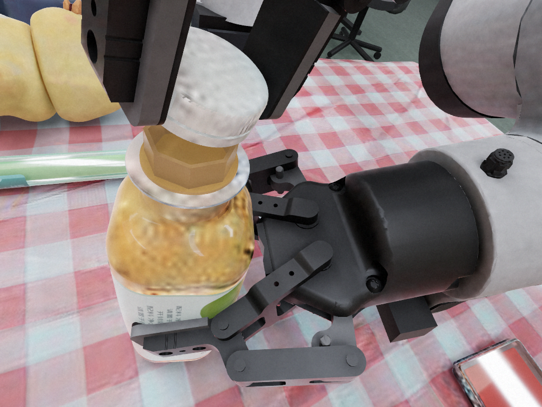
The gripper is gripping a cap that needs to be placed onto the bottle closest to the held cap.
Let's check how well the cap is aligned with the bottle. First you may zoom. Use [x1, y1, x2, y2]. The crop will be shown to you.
[120, 20, 290, 190]
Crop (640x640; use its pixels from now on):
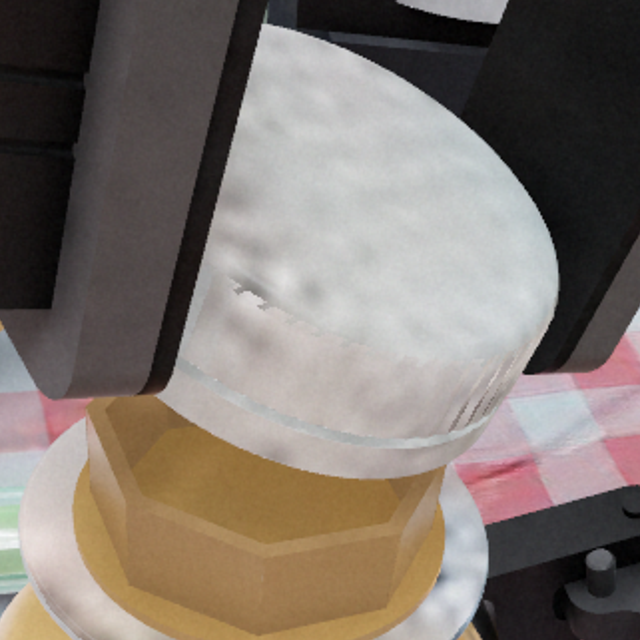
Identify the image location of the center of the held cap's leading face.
(297, 309)
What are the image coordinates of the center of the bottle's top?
(273, 430)
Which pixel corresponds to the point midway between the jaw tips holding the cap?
(329, 247)
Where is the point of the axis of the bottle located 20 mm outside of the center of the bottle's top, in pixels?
(289, 218)
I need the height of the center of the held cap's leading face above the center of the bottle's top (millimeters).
10.3
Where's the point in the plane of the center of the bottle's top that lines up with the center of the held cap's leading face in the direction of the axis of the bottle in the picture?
(288, 410)
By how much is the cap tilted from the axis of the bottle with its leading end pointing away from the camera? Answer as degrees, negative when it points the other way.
4
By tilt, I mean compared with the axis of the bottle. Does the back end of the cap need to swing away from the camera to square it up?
Yes
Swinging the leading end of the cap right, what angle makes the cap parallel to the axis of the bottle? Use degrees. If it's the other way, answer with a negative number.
14
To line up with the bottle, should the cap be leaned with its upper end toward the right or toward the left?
Its upper end should be leaned toward the left.
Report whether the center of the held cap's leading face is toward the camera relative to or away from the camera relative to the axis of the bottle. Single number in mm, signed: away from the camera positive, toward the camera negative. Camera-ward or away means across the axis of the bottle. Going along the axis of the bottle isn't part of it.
3.0
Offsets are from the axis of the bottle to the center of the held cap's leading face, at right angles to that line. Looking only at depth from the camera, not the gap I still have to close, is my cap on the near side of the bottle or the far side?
It's on the far side.
